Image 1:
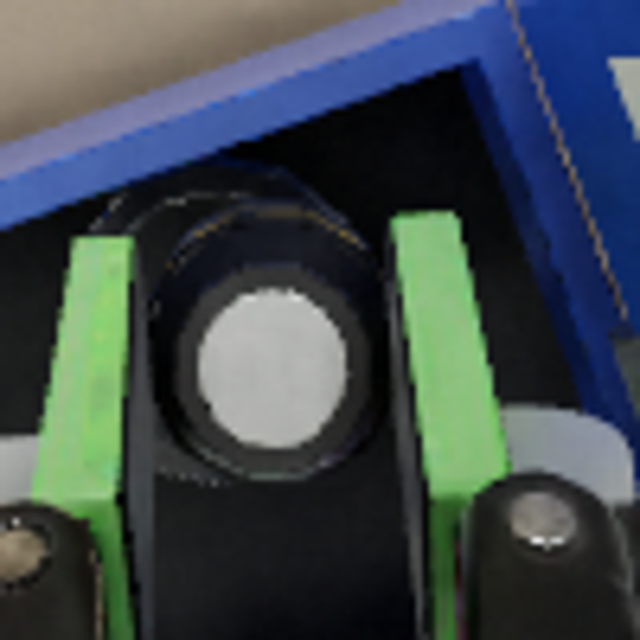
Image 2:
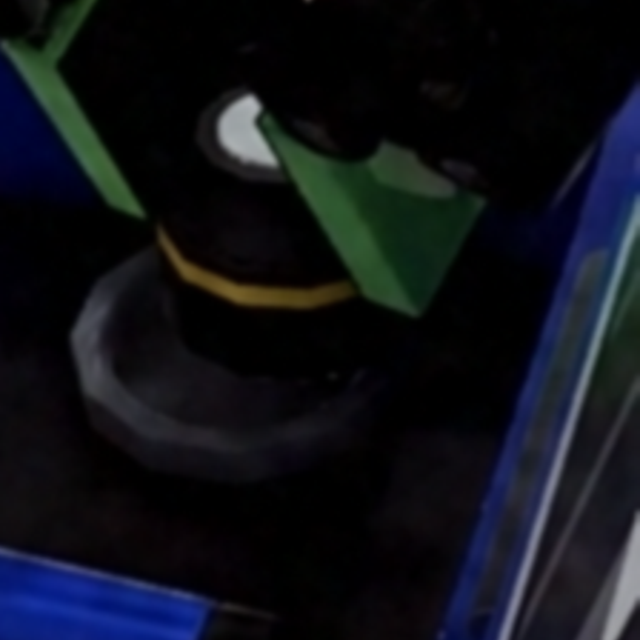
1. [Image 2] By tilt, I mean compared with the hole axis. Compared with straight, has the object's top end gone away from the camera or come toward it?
Away

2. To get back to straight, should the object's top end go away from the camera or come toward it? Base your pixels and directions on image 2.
Toward

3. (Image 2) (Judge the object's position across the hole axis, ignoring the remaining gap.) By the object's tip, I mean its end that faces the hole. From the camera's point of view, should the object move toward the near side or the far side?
Toward the far side.

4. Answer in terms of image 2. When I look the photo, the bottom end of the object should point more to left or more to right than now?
right

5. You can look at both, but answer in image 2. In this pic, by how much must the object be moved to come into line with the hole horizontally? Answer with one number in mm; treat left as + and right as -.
+6.4 mm
